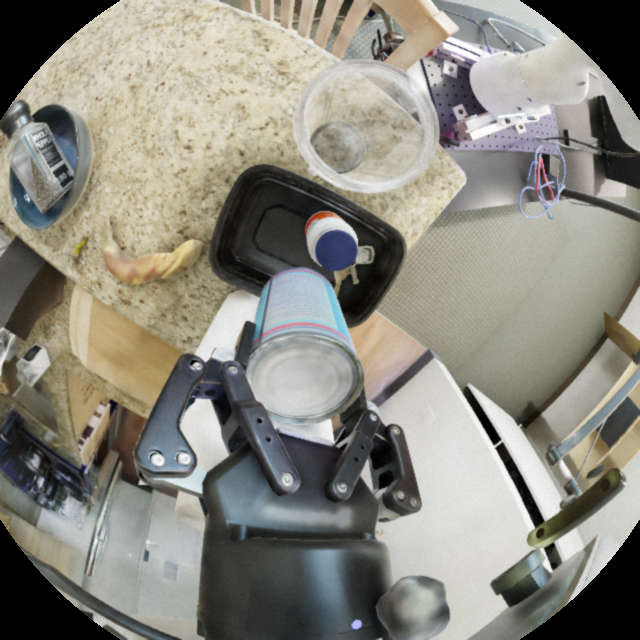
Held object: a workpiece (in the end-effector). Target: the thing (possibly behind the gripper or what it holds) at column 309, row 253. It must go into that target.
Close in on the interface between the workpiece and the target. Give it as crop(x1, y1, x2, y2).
crop(140, 90, 470, 420)
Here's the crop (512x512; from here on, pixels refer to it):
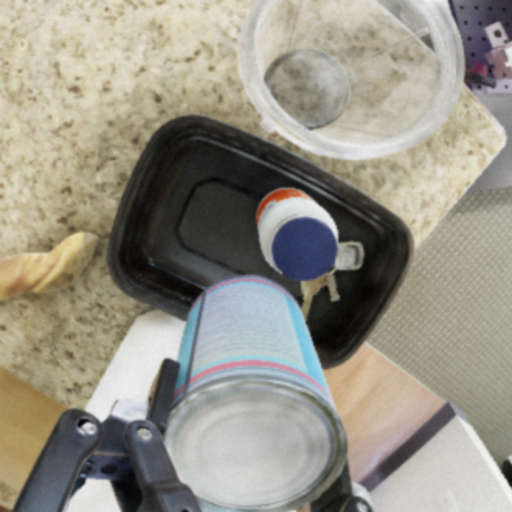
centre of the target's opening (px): (262, 254)
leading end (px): (245, 329)
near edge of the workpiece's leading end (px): (239, 274)
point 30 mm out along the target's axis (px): (265, 266)
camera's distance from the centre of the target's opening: 30.5 cm
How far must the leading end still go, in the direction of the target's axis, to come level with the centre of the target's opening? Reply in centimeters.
Unclear from this far: probably 5.3 to 8.4 cm. A closer look would help.
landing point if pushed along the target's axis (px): (244, 288)
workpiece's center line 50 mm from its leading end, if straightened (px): (246, 374)
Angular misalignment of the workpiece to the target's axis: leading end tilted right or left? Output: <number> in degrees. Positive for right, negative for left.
-0.4
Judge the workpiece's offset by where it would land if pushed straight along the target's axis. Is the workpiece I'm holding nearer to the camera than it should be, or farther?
It's farther than it should be.
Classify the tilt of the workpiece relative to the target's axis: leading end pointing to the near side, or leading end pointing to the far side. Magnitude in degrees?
far side, 0.7 degrees
